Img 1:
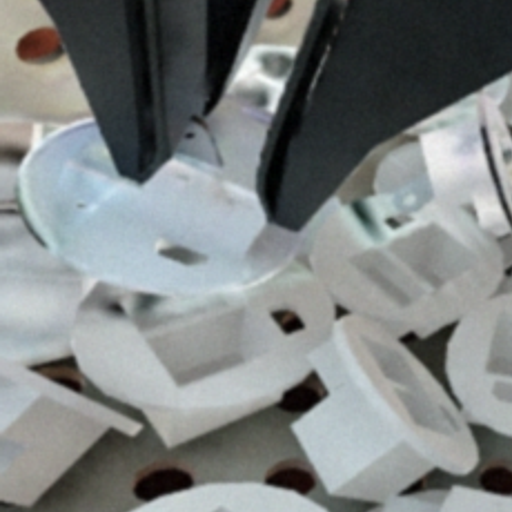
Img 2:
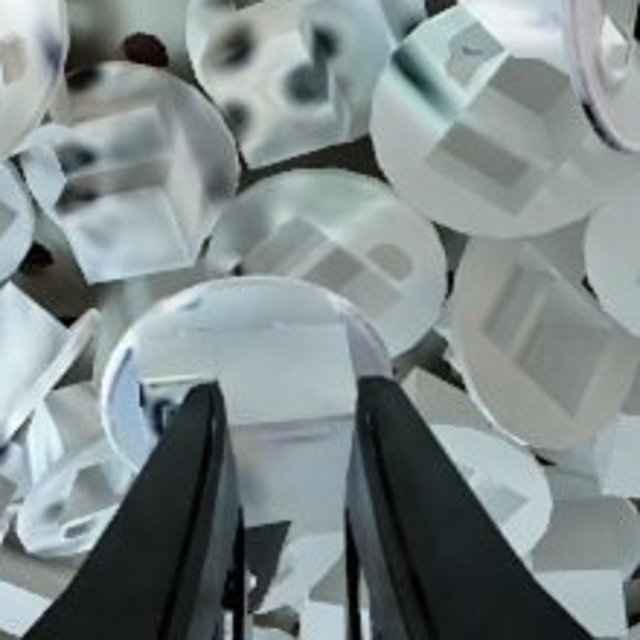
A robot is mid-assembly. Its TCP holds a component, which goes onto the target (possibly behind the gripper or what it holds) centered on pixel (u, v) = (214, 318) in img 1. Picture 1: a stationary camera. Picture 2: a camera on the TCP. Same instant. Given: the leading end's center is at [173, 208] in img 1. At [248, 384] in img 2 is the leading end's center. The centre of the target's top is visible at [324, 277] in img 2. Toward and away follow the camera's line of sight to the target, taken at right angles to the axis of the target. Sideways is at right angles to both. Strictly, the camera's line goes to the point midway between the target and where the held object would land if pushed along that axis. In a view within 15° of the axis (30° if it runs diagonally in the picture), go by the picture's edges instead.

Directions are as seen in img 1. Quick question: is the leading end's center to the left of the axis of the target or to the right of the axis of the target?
Left
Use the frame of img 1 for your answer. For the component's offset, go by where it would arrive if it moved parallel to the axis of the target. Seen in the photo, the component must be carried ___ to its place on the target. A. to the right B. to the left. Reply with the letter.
A
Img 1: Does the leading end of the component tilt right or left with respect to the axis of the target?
Left
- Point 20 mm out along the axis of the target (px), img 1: [227, 233]
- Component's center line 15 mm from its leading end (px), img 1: [208, 140]
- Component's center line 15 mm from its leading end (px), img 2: [256, 492]
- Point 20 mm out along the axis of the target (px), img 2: [311, 386]
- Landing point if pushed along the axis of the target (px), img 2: [272, 270]
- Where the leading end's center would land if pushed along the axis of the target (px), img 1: [164, 302]
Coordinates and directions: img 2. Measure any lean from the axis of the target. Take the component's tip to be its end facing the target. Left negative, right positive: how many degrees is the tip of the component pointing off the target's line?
-12°
